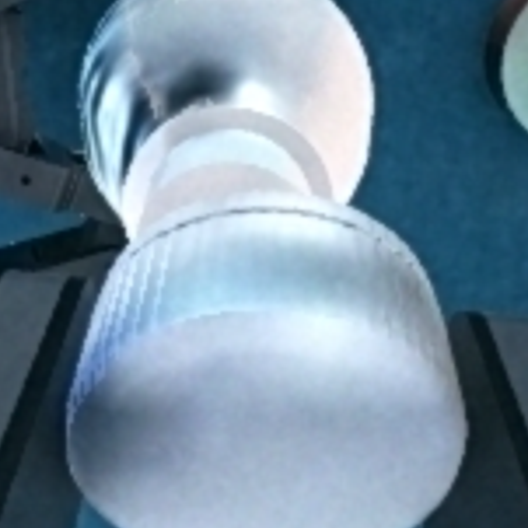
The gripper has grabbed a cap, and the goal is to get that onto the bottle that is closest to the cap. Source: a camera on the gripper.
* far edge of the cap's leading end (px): [274, 432]

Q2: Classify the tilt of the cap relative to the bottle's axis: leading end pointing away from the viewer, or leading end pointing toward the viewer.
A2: toward

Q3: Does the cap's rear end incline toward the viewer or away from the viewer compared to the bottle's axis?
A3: away

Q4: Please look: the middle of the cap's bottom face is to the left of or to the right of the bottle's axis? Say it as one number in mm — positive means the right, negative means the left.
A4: 4.1

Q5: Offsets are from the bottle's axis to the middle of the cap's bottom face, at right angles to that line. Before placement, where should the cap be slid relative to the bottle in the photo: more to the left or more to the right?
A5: It should be slid more to the left.
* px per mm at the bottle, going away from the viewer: 6.9
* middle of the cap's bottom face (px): [269, 325]
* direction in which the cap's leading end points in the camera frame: [-0.02, -0.63, 0.78]
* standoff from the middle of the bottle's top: 31.1 mm
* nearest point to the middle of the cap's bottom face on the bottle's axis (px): [230, 374]
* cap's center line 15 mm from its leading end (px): [266, 450]

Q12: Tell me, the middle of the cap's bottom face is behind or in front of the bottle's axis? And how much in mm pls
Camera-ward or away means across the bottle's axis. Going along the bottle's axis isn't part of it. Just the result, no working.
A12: in front, 5.2 mm

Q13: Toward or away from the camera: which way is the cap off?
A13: Toward the camera
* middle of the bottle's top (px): [229, 252]

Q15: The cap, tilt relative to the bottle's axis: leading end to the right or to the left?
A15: right

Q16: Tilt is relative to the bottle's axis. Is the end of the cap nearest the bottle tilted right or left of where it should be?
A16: right
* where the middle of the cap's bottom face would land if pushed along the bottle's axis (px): [258, 214]
